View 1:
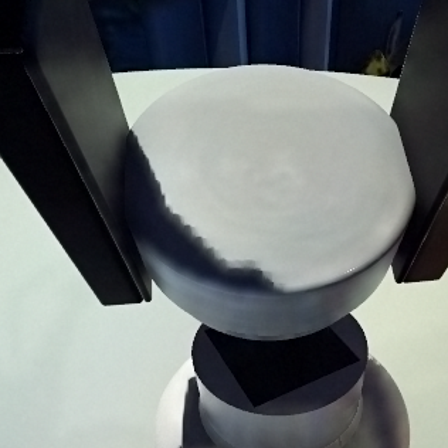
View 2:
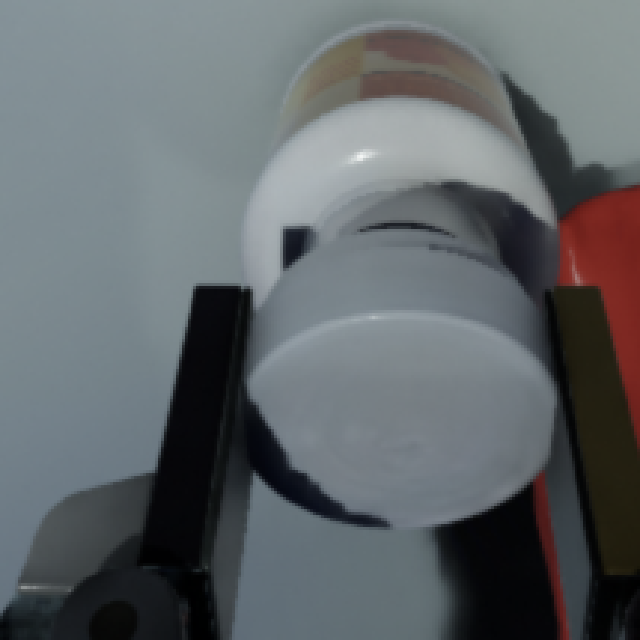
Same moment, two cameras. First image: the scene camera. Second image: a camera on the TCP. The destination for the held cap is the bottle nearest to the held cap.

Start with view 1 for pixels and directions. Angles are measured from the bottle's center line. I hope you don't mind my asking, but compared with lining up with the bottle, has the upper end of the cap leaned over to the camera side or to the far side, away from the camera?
Camera side

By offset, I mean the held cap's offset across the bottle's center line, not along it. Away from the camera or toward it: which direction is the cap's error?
Away from the camera.

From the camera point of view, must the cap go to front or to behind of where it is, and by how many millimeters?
To front, 7.5 mm

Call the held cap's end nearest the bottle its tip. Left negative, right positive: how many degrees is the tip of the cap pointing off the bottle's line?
-2°

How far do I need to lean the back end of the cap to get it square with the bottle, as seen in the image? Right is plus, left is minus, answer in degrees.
-2°

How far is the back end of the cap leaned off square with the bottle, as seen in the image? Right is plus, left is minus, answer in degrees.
2°

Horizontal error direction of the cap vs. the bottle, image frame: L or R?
L
